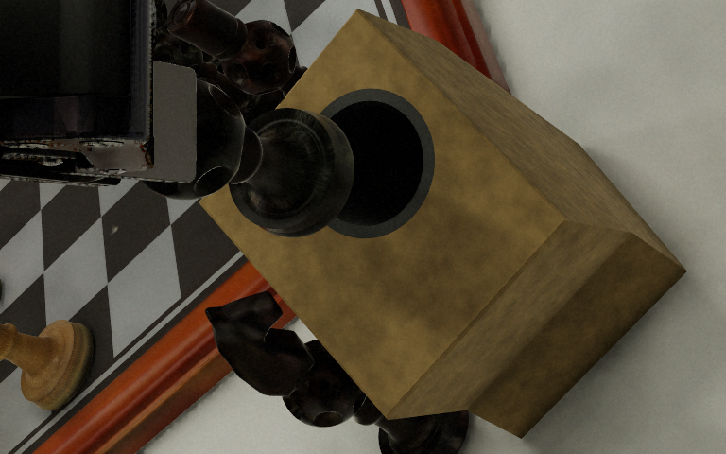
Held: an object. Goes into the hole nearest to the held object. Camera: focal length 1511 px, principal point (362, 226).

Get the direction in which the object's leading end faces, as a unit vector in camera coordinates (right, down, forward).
[0.45, 0.15, 0.88]
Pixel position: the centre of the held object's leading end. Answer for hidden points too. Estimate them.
(299, 175)
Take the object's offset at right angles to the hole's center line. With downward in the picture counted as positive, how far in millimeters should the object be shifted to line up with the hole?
-5.9 mm
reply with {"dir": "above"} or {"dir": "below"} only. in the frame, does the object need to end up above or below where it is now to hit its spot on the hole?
{"dir": "above"}
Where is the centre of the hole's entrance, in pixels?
(366, 163)
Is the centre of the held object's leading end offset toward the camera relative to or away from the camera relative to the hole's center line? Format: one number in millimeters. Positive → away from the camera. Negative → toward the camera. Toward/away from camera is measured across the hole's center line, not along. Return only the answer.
2.0
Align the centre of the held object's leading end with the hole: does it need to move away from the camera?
No
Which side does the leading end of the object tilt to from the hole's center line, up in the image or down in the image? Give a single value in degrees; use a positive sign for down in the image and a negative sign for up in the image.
5
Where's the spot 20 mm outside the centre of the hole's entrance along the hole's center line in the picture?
(328, 155)
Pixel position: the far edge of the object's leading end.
(246, 164)
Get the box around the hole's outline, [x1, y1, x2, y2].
[311, 101, 423, 225]
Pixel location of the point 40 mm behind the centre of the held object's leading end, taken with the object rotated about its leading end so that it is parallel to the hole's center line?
(205, 158)
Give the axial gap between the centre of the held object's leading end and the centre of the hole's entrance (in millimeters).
28.2 mm
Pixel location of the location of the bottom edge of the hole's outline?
(354, 225)
